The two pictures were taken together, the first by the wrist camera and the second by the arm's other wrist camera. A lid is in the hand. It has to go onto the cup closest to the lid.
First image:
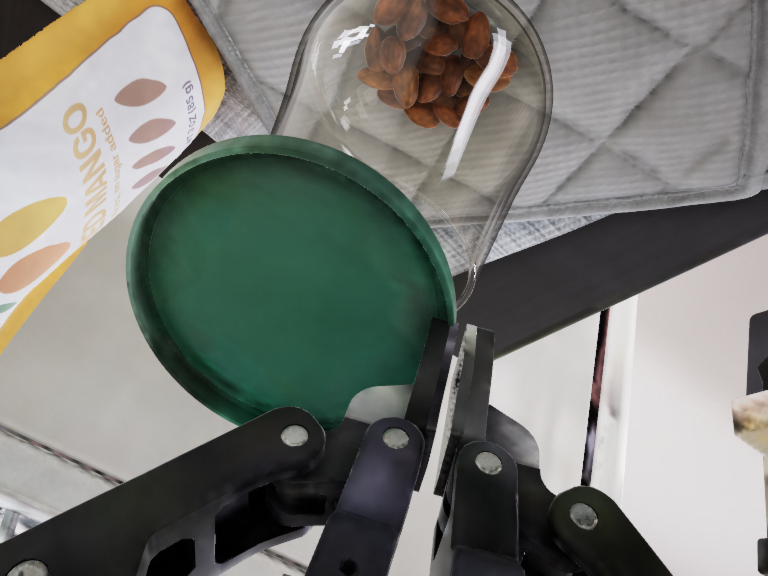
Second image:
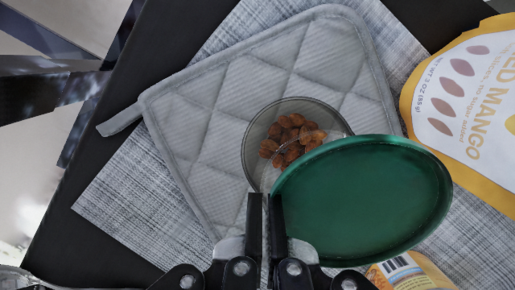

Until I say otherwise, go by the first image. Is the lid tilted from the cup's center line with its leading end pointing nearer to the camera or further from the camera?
further
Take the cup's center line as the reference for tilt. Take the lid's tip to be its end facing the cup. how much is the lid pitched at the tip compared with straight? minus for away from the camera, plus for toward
-21.5°
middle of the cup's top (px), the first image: (356,256)
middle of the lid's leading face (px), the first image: (290,301)
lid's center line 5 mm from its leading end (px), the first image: (284,311)
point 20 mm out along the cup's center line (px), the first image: (333,311)
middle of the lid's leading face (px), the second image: (353,207)
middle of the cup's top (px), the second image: (320,188)
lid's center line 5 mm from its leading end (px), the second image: (355,215)
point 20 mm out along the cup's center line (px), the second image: (330,204)
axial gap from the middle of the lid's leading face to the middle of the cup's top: 21.2 mm
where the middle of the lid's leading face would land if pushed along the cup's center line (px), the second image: (339,190)
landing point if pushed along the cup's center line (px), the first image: (317,243)
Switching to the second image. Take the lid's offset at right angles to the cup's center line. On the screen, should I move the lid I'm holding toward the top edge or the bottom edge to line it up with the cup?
top
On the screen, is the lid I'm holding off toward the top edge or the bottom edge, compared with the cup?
bottom
